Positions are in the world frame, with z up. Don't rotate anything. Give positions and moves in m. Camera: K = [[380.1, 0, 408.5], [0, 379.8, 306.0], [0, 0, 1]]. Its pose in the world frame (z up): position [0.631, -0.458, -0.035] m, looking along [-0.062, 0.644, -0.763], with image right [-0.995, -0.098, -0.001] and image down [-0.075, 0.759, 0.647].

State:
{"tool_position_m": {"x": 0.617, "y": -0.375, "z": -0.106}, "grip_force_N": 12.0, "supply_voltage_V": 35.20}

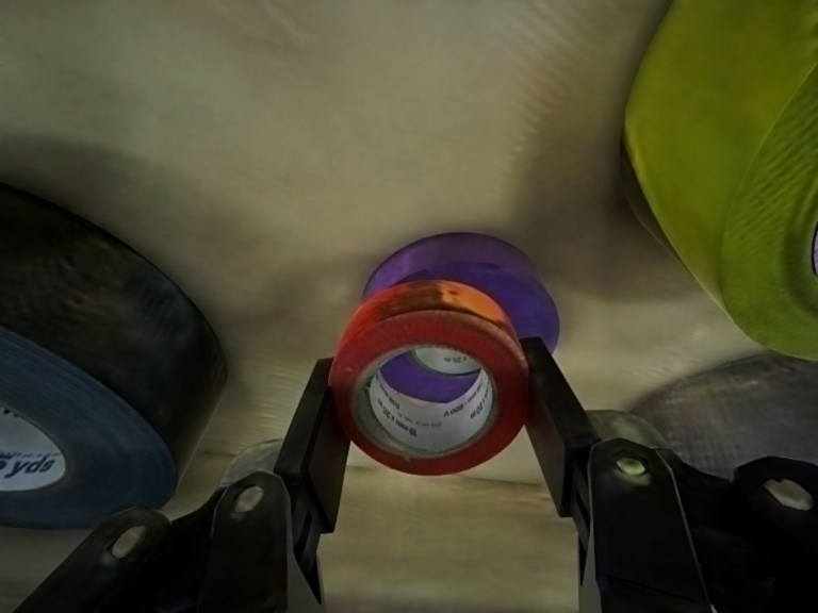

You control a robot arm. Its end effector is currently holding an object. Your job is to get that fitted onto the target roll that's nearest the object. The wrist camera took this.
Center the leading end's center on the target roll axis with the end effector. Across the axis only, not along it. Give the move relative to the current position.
{"x": -0.014, "y": 0.017, "z": 0.000}

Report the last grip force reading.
12.0 N
